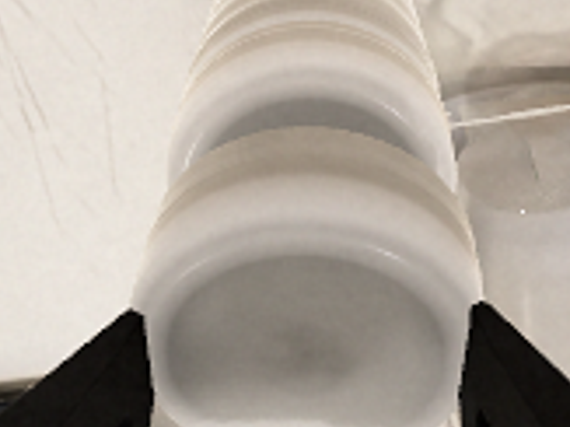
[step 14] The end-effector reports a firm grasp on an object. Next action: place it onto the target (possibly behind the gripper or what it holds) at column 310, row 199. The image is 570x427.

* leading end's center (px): (311, 265)
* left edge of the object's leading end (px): (149, 259)
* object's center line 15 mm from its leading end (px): (307, 333)
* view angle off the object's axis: 41°
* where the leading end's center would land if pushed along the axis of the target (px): (312, 221)
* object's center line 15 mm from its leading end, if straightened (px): (309, 330)
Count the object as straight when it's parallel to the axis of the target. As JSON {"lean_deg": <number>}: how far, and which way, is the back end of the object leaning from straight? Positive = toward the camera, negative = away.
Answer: {"lean_deg": -2}
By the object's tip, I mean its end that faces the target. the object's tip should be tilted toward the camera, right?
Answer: no
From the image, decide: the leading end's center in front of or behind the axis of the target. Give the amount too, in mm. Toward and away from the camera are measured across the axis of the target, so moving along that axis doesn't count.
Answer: 4.7 mm behind
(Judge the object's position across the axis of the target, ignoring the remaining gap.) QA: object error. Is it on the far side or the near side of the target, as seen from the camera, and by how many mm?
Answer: Far side, 4.7 mm
